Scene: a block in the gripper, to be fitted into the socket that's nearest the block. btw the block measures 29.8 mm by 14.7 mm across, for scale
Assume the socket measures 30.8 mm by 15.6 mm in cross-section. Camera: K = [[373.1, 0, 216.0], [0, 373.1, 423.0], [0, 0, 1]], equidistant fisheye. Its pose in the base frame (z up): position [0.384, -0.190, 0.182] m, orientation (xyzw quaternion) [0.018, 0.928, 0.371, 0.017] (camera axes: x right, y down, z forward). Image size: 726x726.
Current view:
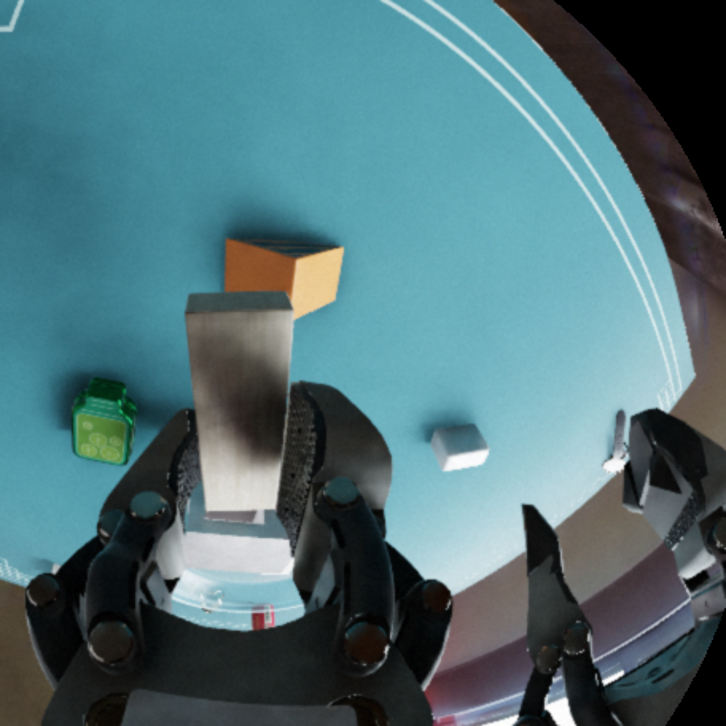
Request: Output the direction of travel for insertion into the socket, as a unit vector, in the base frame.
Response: [0.20, 0.98, 0.00]
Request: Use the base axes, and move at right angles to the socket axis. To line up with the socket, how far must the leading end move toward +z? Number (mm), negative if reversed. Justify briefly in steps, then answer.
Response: Move to the right ≈ -0.5 mm, along [-0.94, 0.19, 0.29]
Move away from the viewer ≈ 11.3 mm, along [-0.29, 0.06, -0.96]
z: -0.5 × 0.29 + 11.3 × -0.96 = -11.0 mm
Final answer: -11.0
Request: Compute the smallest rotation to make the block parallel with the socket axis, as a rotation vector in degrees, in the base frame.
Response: [-2, 0, -12]
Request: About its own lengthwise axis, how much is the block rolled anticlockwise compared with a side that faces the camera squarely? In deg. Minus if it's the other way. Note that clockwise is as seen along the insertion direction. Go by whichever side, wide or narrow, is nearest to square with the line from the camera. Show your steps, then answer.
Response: Across its leading end, its midline runs from [206, 498] to [273, 496]
Square to the camera, that would run from [206, 497] to [273, 497]
So it's rolled about 2° anticlockwise
Final answer: 2
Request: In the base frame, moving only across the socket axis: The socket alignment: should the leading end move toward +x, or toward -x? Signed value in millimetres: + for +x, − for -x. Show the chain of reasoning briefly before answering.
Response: Move to the right ≈ -0.5 mm, along [-0.94, 0.19, 0.29]
Move away from the viewer ≈ 11.3 mm, along [-0.29, 0.06, -0.96]
x: -0.5 × -0.94 + 11.3 × -0.29 = -2.8 mm
Final answer: -2.8
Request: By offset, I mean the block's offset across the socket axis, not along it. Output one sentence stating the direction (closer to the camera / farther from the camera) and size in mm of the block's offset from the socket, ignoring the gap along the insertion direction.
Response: The block is 11.3 mm closer to the camera.
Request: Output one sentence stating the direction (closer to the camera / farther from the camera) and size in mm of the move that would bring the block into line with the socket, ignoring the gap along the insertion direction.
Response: Move it 11.3 mm farther from the camera.
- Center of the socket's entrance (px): [234, 509]
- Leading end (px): [240, 497]
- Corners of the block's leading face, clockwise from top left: [206, 485], [272, 483], [275, 509], [205, 511]
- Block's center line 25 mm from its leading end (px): [240, 458]
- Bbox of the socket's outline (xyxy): [204, 493, 264, 524]
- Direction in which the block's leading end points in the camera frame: [0.05, 0.75, 0.66]
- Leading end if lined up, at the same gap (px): [245, 478]
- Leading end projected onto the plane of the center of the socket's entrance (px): [229, 526]
